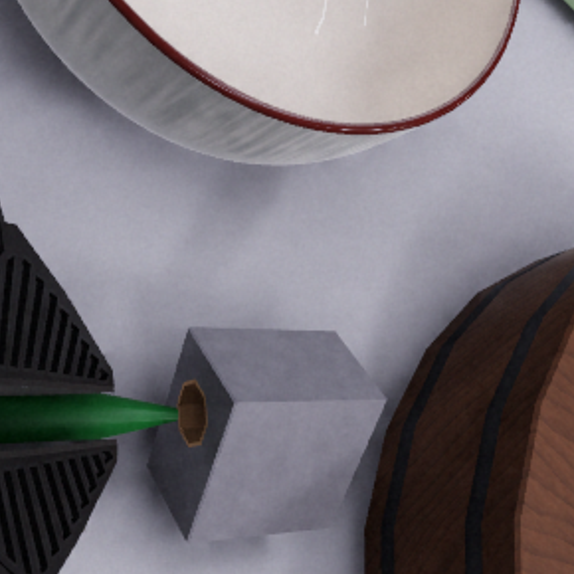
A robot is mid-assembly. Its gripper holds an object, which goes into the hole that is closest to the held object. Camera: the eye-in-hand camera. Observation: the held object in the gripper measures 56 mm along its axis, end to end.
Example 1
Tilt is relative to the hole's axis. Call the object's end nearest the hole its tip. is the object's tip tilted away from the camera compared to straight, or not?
no
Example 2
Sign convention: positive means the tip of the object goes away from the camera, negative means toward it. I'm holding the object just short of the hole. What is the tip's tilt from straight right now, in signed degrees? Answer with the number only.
-8
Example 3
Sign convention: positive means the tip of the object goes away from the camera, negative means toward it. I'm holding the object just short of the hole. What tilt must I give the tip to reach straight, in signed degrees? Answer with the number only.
8
